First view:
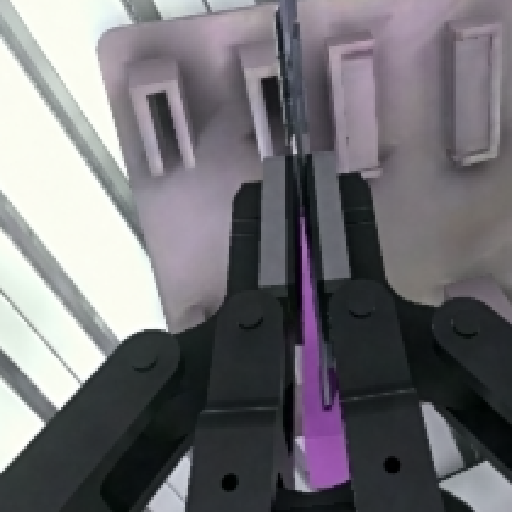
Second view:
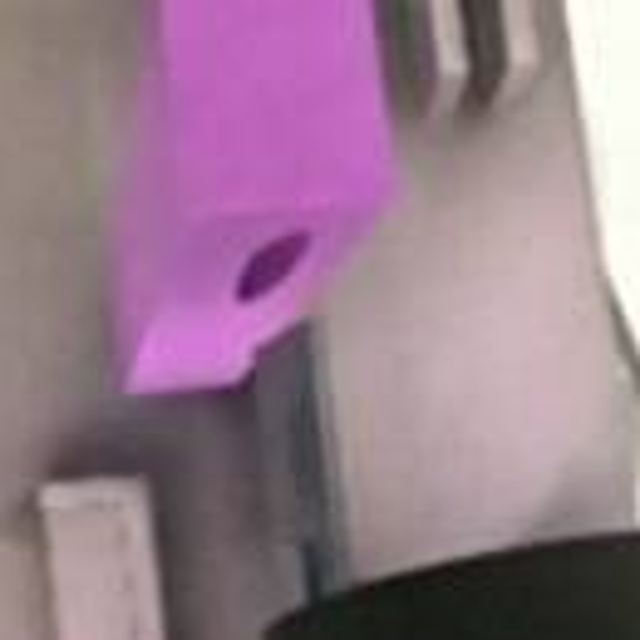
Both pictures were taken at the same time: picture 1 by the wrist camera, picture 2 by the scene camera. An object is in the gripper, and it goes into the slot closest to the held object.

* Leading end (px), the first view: [327, 364]
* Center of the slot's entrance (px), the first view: [327, 366]
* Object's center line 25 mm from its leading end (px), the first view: [319, 294]
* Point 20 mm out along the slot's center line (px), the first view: [321, 317]
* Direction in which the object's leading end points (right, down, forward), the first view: [0.07, 0.91, 0.42]
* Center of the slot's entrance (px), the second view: [268, 270]
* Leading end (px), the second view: [283, 333]
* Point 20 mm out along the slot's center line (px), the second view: [292, 468]
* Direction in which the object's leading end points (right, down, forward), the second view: [-0.10, -0.99, 0.04]
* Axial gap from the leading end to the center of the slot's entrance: 8 mm
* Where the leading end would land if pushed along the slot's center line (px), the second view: [274, 256]
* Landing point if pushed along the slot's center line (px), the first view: [329, 383]
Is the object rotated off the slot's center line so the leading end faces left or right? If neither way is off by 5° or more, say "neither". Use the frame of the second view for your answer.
neither
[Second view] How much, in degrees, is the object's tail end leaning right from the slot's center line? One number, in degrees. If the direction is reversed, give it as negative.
-1
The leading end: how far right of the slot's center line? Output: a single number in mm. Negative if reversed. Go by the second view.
1
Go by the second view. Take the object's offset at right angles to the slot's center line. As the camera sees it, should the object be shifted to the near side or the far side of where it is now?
the far side
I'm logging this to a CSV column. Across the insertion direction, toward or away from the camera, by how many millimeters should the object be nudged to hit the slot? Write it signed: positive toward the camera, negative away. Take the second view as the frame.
-6
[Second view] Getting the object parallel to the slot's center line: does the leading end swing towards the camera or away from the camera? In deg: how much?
4° away
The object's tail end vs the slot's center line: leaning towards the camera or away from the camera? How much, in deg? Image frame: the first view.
5° away
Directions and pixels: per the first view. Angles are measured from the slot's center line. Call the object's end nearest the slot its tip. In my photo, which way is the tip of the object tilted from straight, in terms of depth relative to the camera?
Toward the camera
